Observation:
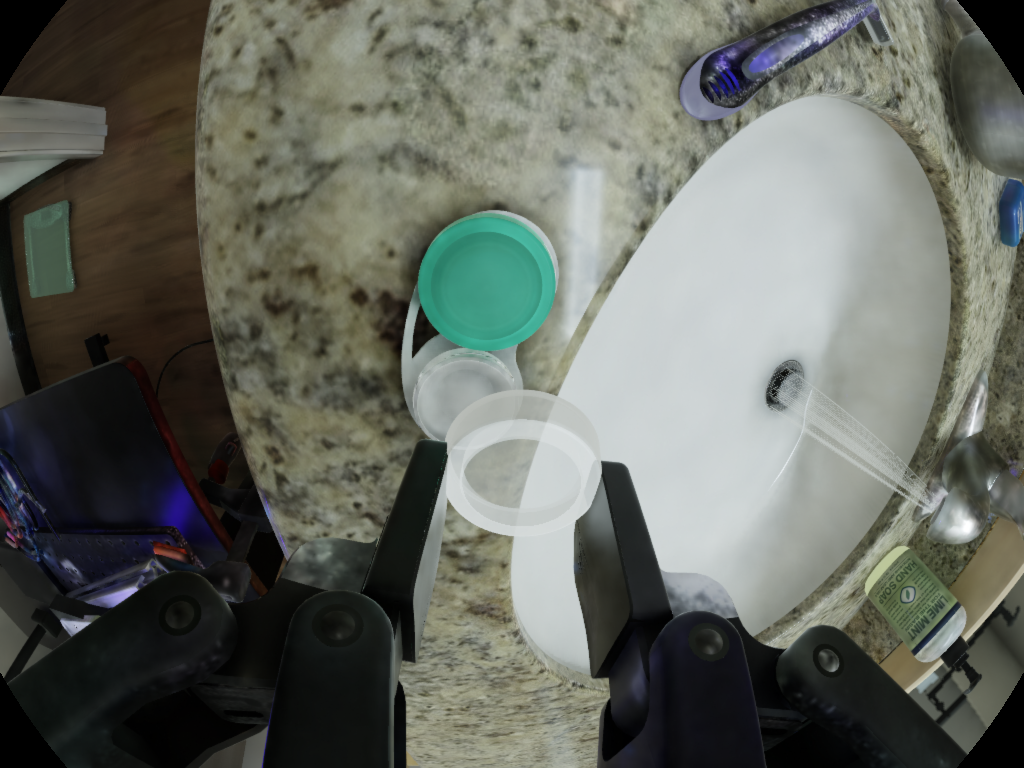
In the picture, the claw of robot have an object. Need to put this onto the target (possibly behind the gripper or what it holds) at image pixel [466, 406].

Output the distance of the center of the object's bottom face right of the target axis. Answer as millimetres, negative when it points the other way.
10.1
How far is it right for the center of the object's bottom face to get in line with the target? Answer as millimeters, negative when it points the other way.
-10.1
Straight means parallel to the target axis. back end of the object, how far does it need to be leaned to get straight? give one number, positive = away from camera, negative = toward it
-2°
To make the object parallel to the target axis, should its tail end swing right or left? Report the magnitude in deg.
10 degrees right
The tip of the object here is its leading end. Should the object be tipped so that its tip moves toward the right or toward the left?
Its tip should move toward the left.
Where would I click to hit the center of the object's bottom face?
(521, 457)
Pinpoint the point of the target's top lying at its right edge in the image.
(518, 396)
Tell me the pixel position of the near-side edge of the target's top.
(455, 356)
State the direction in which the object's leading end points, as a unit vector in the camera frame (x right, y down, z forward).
[0.03, -0.47, 0.88]
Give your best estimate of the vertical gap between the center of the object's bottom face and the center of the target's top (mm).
24.5
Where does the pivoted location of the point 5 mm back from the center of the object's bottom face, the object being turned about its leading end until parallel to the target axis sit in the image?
(526, 472)
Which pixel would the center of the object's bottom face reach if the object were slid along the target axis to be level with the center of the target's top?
(505, 402)
